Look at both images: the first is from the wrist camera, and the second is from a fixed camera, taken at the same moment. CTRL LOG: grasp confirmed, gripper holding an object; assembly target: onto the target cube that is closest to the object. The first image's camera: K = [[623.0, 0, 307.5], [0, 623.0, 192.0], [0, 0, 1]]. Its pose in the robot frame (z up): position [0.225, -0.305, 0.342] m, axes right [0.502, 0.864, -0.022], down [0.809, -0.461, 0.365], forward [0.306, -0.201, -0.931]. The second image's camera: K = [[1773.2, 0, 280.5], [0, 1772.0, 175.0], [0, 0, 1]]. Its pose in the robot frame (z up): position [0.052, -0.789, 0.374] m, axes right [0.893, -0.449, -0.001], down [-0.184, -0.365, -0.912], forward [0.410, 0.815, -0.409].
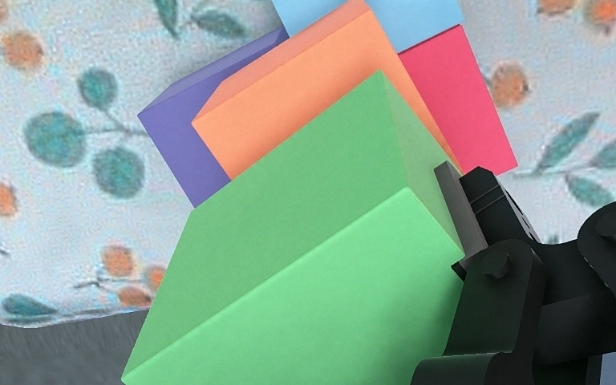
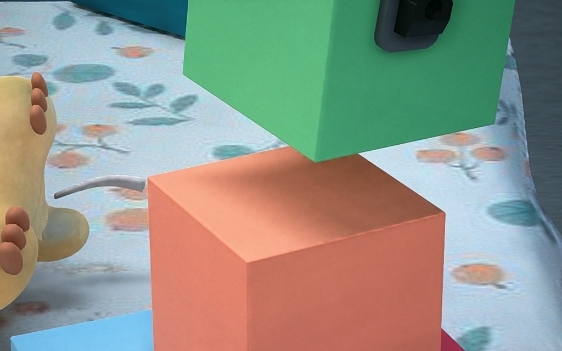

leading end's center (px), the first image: (353, 227)
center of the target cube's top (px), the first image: (333, 155)
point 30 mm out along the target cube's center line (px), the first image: (334, 186)
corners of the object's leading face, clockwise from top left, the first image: (189, 211), (380, 68), (516, 244), (332, 353)
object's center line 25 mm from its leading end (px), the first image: (356, 275)
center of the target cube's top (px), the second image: (293, 193)
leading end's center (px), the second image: (336, 99)
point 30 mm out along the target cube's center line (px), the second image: (293, 105)
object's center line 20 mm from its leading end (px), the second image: (344, 39)
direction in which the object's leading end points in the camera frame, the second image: [-0.10, 0.90, 0.43]
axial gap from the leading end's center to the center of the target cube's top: 30.0 mm
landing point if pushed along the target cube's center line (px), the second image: (335, 186)
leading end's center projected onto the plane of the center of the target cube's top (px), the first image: (349, 191)
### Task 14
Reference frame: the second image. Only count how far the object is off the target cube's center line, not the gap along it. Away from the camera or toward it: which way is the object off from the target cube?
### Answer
away
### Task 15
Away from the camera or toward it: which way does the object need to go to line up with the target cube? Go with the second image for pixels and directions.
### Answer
toward
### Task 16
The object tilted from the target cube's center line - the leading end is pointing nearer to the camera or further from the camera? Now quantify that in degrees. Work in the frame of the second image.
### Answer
1.1° further
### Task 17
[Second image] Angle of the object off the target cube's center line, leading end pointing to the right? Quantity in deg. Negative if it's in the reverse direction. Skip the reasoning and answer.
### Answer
-5.8
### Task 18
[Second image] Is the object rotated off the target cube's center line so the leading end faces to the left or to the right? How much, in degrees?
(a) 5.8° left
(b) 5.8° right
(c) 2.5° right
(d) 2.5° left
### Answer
a
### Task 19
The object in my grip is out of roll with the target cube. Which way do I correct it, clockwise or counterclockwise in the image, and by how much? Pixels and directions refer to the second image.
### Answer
Clockwise, by 7.0°.
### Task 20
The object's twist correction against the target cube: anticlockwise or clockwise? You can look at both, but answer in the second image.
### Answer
The twist correction is clockwise.
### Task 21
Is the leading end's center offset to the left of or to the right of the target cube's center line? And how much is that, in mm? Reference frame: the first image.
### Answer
4.5 mm right
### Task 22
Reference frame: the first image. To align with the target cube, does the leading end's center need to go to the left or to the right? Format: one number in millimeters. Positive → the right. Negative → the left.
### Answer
-4.5
